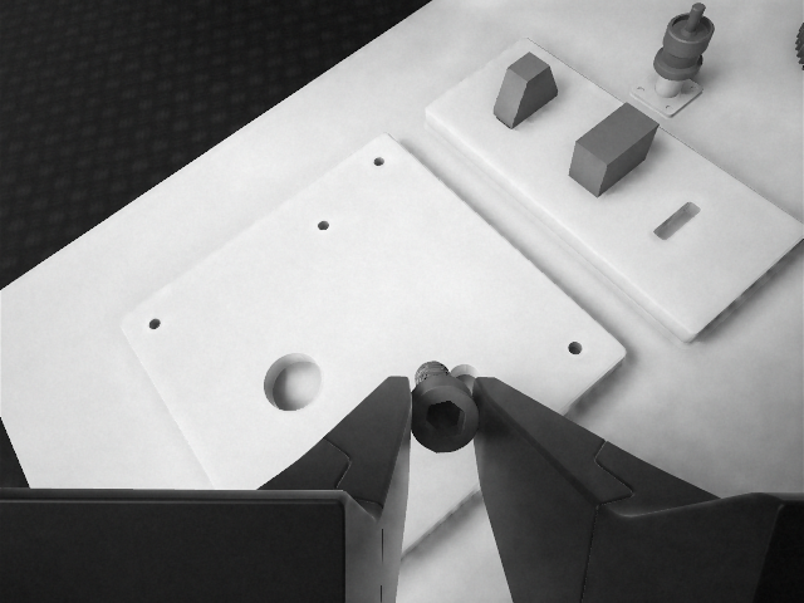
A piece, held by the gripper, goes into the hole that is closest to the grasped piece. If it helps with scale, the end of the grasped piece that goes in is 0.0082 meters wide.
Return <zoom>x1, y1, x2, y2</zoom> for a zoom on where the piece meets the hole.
<zoom>300, 240, 580, 520</zoom>
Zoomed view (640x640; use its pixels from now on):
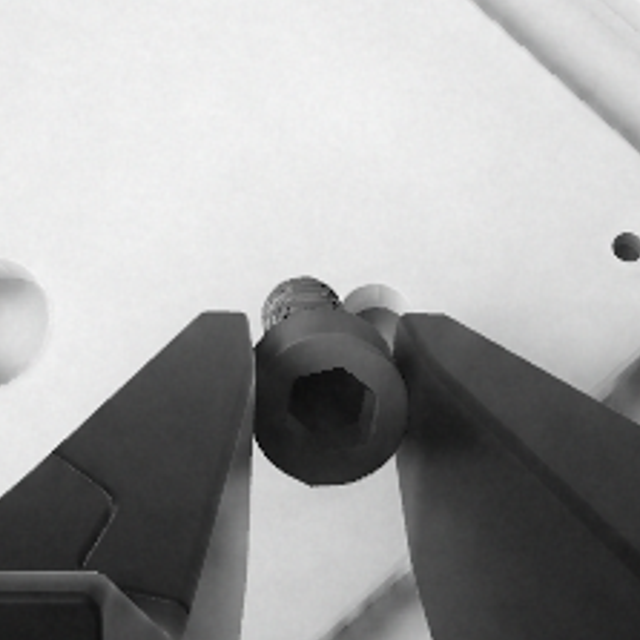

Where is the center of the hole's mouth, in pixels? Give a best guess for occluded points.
(375,319)

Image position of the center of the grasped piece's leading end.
(301,314)

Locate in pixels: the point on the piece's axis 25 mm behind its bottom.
(327,399)

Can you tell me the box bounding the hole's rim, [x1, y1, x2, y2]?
[338, 284, 411, 355]

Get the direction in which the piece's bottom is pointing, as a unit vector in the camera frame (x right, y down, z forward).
[-0.03, -0.14, 0.99]

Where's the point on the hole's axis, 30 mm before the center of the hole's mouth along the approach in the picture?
(365,230)

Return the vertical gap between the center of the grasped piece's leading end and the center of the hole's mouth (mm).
25 mm

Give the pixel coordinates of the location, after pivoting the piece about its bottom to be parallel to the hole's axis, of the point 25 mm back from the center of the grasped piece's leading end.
(276,225)

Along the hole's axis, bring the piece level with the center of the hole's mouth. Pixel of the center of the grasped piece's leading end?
(319,376)

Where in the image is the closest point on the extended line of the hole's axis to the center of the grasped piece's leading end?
(367,248)

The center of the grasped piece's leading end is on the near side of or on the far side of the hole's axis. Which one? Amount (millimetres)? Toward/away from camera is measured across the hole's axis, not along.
near side, 6 mm

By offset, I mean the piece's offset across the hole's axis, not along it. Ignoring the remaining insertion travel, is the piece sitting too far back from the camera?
No.

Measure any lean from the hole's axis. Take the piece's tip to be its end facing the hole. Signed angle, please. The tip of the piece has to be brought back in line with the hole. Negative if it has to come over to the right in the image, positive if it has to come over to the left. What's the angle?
-3°

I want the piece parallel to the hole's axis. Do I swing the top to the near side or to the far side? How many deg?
far side, 34°

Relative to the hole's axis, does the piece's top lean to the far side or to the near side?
near side
